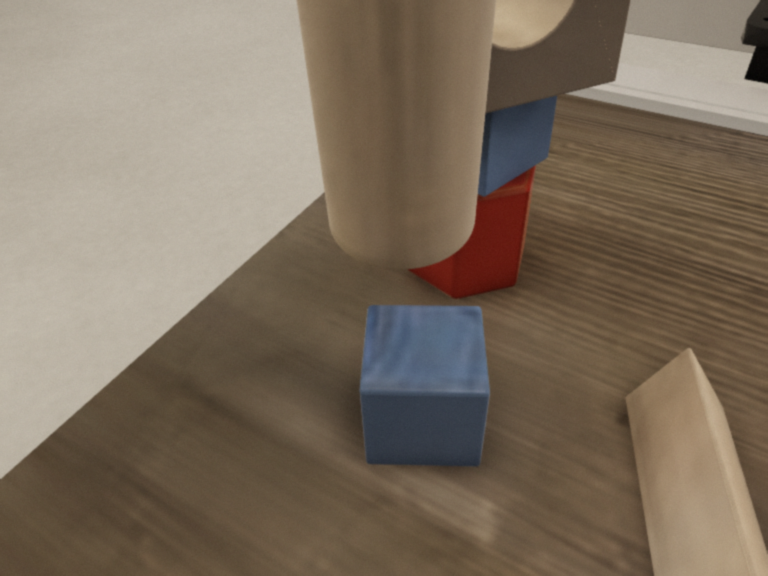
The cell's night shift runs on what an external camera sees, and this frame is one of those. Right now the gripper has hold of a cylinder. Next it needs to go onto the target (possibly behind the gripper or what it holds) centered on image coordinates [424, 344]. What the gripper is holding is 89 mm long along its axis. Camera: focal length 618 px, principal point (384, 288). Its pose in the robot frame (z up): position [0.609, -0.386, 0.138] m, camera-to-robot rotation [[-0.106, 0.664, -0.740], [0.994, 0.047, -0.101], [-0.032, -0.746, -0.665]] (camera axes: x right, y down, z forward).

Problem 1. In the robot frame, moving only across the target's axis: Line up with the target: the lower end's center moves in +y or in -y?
+y
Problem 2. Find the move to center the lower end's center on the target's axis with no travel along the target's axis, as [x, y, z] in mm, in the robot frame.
[0.3, 4.9, 0.0]
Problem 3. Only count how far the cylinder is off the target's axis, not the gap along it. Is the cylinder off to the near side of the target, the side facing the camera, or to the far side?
far
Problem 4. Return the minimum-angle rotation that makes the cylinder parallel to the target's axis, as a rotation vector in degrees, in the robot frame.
[0, -7, 0]
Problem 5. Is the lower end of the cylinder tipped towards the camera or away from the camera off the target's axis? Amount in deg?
away, 7.3°
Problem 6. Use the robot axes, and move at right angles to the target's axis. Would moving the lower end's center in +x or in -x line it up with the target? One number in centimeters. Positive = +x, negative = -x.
0.03
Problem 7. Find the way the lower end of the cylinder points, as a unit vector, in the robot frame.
[-0.13, -0.01, -0.99]
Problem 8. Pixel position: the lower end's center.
(401, 216)
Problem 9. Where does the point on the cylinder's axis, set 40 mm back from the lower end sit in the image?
(396, 20)
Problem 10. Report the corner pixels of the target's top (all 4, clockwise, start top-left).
(367, 302), (481, 303), (491, 393), (358, 391)
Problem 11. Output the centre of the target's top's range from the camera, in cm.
14.9 cm
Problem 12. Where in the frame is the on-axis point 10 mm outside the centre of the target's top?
(424, 314)
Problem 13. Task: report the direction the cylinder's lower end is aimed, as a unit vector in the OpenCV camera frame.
[0.04, 0.65, 0.75]
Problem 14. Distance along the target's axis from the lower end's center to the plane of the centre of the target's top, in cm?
3.67 cm
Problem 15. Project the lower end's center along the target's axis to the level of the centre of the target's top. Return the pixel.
(403, 342)
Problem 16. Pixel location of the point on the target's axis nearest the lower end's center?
(426, 218)
